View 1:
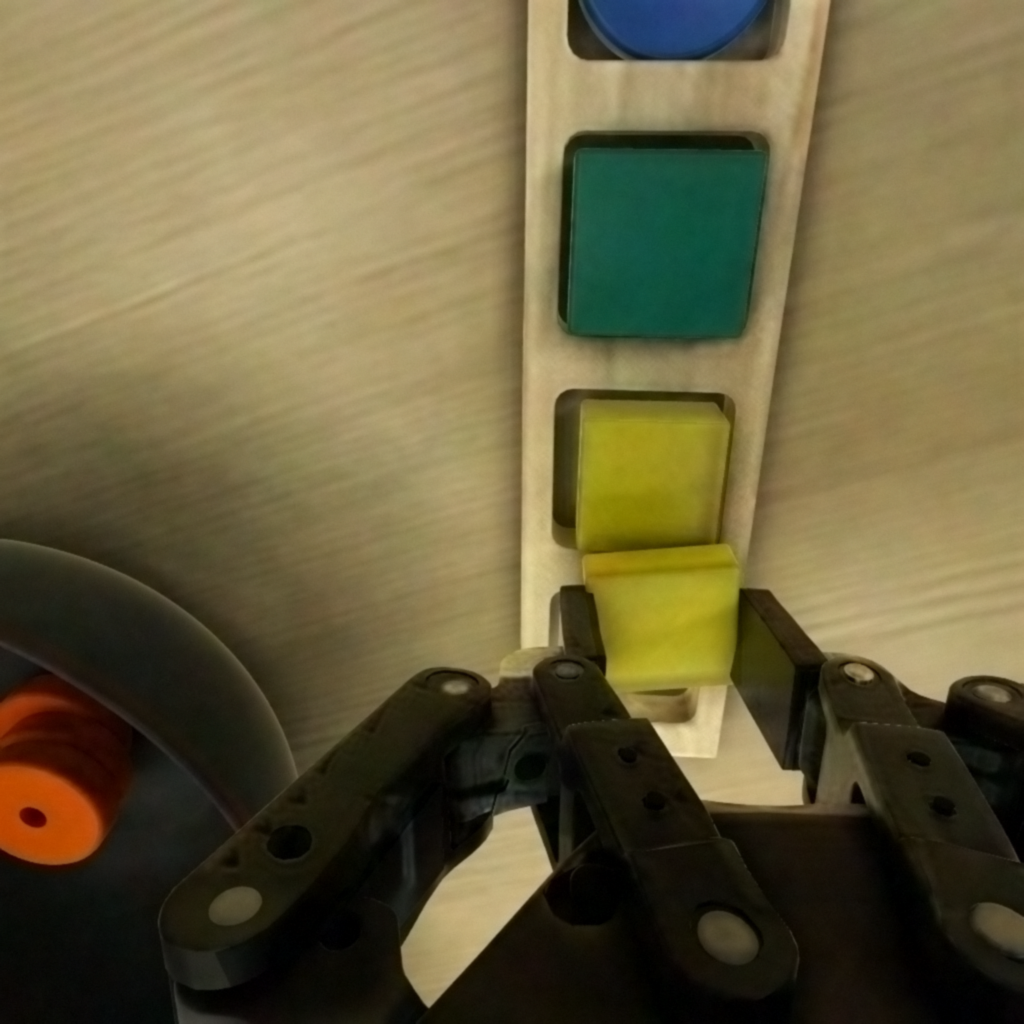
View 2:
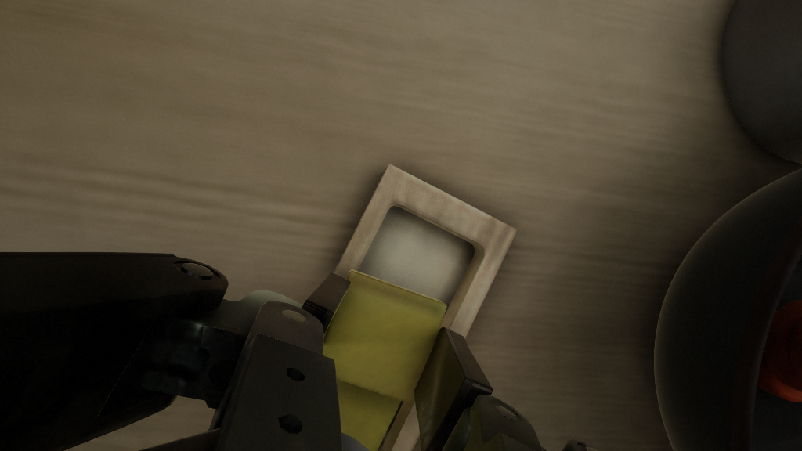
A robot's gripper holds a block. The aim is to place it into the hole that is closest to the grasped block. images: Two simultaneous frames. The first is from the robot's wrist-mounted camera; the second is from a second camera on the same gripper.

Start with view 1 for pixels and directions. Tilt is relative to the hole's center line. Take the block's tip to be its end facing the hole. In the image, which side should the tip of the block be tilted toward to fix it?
Right
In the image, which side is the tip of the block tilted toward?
Left
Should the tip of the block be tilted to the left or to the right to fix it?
The tip should be tilted to the right.
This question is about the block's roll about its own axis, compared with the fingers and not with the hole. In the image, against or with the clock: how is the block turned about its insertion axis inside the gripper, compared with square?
against the clock
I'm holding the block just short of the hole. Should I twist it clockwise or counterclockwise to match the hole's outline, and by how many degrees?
Clockwise, 6 degrees.
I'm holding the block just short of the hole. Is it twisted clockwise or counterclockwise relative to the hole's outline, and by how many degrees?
Counterclockwise, 6 degrees.
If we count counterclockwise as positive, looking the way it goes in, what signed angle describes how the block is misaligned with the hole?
6°
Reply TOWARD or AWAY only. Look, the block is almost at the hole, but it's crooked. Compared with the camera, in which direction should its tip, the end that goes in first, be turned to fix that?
AWAY
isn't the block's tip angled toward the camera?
yes
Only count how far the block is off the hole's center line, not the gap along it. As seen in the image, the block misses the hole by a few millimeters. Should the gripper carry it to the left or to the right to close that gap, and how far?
To the left, 9.5 mm
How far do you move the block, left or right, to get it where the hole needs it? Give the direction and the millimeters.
9.5 mm left
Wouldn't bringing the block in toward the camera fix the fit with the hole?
No
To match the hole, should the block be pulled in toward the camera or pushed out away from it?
Pushed out
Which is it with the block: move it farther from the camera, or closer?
Move it farther from the camera, 20.3 mm.
